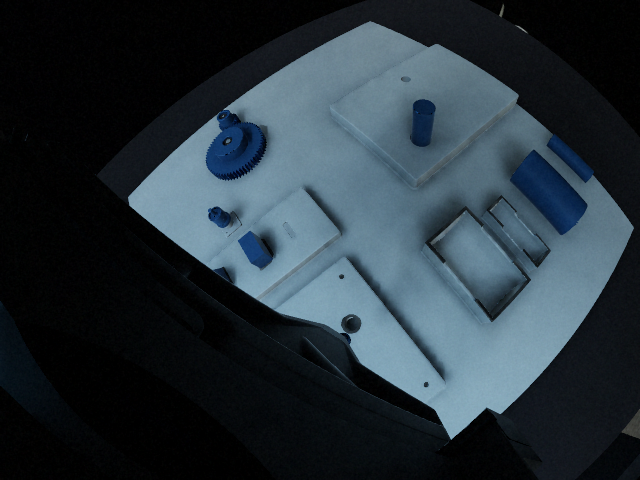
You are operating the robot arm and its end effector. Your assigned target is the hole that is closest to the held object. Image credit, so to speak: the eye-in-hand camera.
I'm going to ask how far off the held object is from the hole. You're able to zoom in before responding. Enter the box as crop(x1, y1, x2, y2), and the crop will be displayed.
crop(300, 300, 400, 400)
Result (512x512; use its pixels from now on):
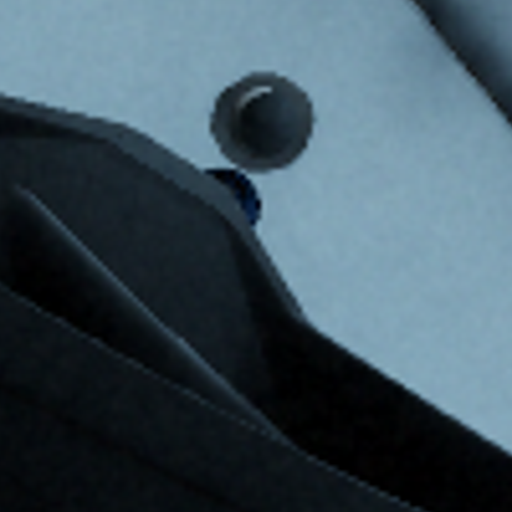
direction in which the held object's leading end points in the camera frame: [0.48, 0.24, 0.84]
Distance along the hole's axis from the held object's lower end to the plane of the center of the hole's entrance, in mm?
Can't tell exactly from nearly end-on: roughly 30 to 49 mm. A side view would settle it.
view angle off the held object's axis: 25°
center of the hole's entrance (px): [262, 122]
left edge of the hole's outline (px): [227, 123]
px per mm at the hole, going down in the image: 7.9
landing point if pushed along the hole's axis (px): [267, 194]
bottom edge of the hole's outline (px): [262, 158]
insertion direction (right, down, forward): [0.24, 0.31, 0.92]
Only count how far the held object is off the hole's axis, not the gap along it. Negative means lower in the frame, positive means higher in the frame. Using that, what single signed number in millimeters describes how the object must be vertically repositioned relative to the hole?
+9.0 mm
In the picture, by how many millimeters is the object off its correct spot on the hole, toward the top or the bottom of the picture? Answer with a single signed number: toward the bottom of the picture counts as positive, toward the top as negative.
+9.0 mm
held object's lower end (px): [224, 205]
